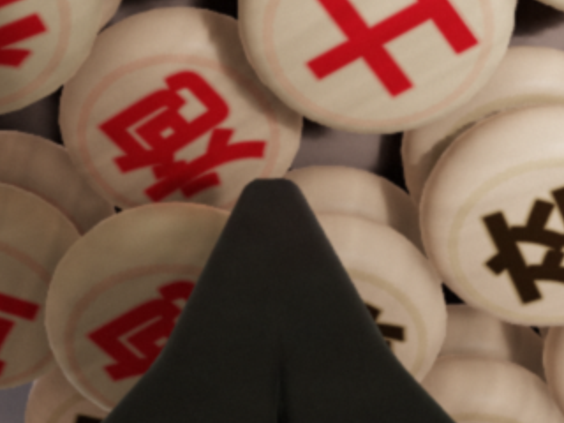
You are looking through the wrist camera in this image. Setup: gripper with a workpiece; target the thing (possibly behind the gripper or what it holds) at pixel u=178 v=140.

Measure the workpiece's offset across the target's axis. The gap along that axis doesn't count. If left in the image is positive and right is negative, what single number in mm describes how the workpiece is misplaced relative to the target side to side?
-2 mm
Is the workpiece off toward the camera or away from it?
away
